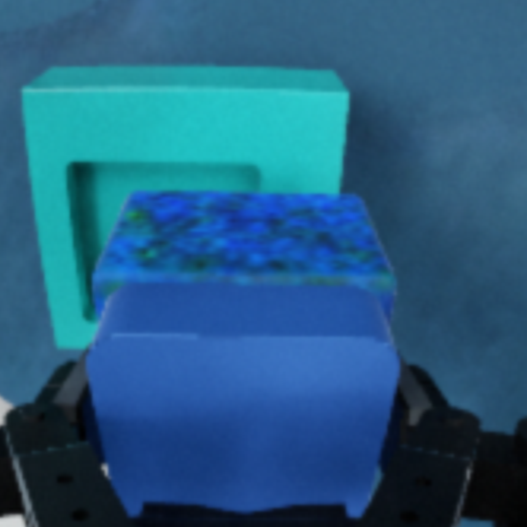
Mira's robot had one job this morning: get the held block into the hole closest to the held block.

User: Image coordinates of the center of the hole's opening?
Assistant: [163, 249]

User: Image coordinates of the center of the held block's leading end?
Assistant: [243, 294]

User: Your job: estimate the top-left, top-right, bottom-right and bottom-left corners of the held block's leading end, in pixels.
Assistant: [125, 190], [364, 194], [341, 378], [142, 376]

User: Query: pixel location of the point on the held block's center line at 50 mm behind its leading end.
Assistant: [242, 415]

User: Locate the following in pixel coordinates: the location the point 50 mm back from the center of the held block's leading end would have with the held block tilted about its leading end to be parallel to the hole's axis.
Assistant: [245, 417]

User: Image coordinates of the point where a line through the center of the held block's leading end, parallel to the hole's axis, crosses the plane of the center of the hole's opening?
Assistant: [242, 236]

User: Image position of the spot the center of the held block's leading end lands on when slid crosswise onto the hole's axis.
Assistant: [151, 308]

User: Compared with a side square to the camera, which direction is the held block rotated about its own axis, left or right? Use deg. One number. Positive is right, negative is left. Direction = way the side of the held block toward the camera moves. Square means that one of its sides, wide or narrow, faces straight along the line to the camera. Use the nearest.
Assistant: 0

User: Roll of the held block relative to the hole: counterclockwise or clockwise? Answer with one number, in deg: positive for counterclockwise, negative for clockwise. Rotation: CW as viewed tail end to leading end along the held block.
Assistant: 1

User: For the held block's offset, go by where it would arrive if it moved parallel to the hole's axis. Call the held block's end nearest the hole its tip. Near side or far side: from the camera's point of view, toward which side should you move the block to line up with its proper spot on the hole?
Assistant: Far side

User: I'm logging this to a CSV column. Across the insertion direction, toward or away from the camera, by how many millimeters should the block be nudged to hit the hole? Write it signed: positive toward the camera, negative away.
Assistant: -8.4

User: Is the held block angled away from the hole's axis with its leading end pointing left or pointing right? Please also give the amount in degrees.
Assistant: Right, 1°
